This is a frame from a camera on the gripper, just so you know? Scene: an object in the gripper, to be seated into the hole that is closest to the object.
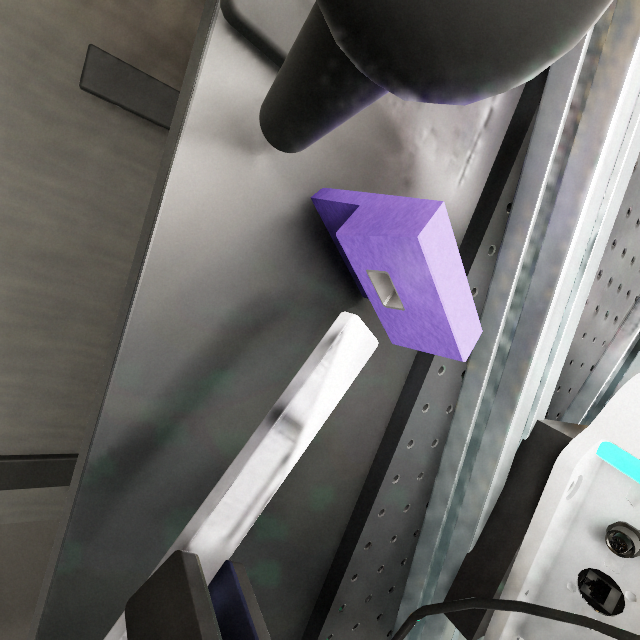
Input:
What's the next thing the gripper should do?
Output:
Swing the object's tail end 12.4° to the near side, pivoting on its leading end. Turn it 8.4° clockwise, as seen from its tail end. Then slide it straight in.
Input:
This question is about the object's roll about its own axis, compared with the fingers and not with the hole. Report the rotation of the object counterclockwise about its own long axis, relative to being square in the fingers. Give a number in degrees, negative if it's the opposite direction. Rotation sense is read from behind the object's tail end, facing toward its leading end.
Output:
9.3
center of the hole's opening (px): (385, 290)
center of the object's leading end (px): (362, 324)
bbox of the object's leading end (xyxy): [342, 309, 381, 339]
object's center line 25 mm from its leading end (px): (319, 384)
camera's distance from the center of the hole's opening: 14.4 cm
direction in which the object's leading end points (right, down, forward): [0.59, -0.79, 0.19]
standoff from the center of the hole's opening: 16 mm
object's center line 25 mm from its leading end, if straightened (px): (320, 381)
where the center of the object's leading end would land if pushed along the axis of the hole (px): (386, 291)
